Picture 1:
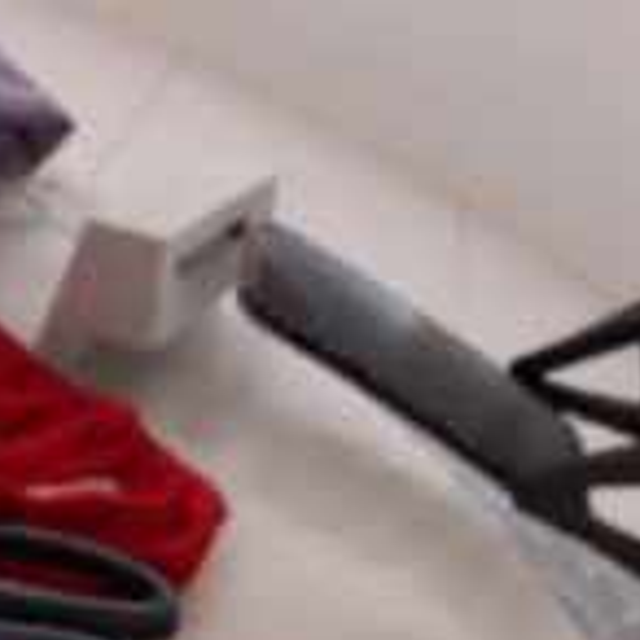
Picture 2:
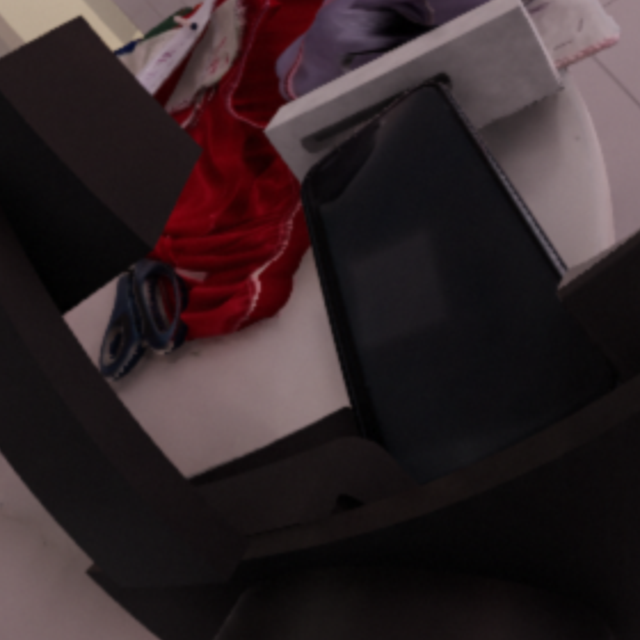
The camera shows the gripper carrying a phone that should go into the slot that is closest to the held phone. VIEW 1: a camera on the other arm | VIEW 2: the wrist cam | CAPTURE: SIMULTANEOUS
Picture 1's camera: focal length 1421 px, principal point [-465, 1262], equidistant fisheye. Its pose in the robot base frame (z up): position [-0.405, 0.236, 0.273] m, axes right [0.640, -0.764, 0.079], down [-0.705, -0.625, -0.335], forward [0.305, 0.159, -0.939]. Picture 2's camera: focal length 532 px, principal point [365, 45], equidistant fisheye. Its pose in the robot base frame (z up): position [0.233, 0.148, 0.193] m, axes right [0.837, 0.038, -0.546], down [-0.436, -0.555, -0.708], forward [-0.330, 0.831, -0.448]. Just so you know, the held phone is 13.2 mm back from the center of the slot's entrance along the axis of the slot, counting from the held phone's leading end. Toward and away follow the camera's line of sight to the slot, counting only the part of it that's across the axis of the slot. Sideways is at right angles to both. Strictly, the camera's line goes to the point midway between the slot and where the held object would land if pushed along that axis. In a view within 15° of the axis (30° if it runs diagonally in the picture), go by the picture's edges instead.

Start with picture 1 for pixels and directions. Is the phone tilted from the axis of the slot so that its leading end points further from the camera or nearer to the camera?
nearer

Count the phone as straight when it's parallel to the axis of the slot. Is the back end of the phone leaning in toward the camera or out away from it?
away

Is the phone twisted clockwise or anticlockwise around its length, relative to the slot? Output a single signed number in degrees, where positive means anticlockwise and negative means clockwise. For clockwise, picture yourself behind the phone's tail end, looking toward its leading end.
+6
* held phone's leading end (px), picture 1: [244, 258]
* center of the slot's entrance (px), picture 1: [212, 248]
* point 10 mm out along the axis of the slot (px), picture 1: [236, 256]
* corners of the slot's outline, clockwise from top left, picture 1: [176, 260], [246, 215], [243, 238], [173, 286]
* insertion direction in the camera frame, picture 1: [-0.76, -0.51, 0.41]
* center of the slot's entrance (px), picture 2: [373, 116]
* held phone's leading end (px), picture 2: [367, 129]
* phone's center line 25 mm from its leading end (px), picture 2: [381, 164]
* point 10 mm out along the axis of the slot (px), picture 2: [369, 126]
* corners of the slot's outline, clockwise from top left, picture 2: [298, 139], [445, 70], [456, 89], [309, 156]
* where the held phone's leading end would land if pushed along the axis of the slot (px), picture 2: [371, 116]
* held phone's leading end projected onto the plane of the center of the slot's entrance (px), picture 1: [211, 248]
